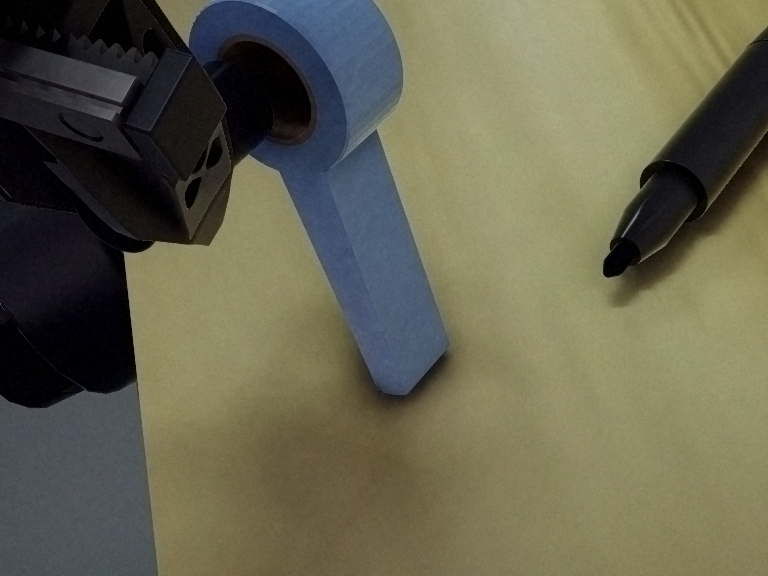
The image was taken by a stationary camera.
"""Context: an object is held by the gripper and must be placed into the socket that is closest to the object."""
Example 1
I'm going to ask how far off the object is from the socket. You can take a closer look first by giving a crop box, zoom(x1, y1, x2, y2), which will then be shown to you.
zoom(120, 0, 360, 240)
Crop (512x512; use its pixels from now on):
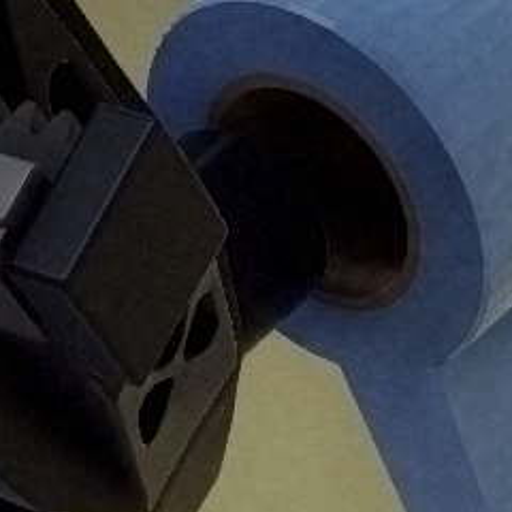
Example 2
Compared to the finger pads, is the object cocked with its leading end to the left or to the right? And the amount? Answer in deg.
Can't tell exactly from this view: probably between 23° left and 10° right. I'd look again from closer, or from another side.
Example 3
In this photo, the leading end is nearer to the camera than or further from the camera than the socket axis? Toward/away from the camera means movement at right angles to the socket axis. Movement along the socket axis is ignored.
Further
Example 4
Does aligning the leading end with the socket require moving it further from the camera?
No
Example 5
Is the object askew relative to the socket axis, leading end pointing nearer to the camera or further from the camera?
Further
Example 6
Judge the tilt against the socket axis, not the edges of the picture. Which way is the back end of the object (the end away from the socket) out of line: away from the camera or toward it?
Toward it
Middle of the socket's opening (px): [310, 194]
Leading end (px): [245, 216]
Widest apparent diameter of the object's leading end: 207 px
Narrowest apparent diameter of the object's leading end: 134 px
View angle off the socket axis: 52°
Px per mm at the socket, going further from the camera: 6.9
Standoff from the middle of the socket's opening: 3 mm
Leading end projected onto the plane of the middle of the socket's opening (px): [264, 201]
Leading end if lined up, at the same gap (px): [292, 209]
